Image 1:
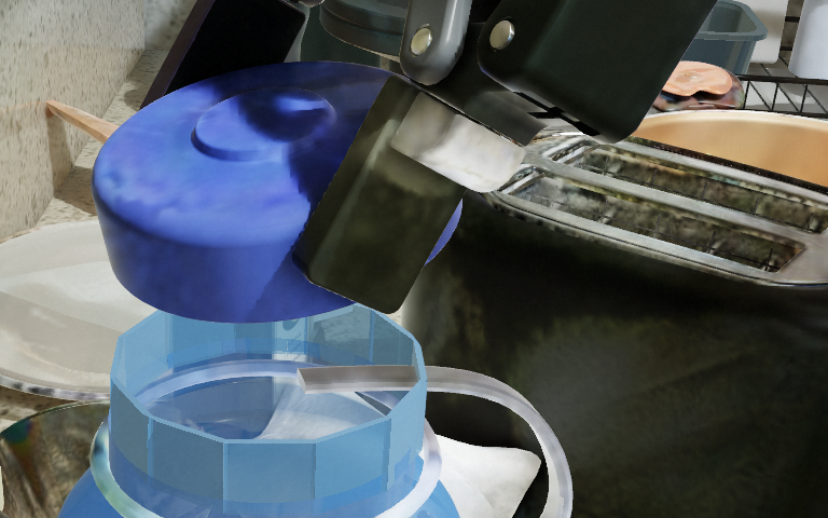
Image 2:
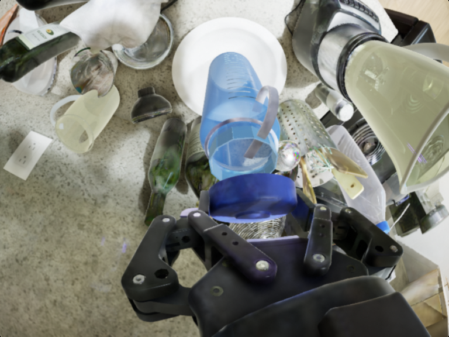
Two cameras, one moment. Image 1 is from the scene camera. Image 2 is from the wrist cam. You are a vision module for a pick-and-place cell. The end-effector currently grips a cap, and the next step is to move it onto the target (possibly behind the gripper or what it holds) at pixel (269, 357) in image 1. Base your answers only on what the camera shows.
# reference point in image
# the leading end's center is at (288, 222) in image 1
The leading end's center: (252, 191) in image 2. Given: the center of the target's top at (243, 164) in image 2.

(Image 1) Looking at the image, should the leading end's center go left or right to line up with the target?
Left
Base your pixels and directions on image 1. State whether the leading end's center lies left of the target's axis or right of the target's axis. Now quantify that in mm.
Right, 3.2 mm
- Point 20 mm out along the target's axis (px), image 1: (271, 272)
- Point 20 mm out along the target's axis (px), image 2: (245, 181)
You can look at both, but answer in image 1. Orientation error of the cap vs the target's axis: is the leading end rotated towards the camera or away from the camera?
Away
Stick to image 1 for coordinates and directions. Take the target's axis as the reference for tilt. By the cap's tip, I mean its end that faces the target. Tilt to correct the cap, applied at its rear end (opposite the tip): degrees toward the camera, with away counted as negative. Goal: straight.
-5.9°
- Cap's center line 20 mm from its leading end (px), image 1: (266, 133)
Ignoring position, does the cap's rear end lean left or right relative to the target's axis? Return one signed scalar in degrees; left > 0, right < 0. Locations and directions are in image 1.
13.3
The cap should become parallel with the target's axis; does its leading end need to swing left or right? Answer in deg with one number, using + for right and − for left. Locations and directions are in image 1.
-13.3
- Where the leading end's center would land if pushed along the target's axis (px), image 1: (285, 364)
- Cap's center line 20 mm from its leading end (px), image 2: (254, 214)
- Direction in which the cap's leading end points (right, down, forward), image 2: [-0.02, -0.88, 0.47]
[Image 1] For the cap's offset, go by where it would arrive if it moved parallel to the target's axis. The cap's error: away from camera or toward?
Toward the camera.
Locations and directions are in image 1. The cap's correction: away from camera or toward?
Away from the camera.
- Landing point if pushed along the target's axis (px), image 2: (247, 163)
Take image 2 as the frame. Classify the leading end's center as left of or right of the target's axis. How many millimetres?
Right, 4.1 mm
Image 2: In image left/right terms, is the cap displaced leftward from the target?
No
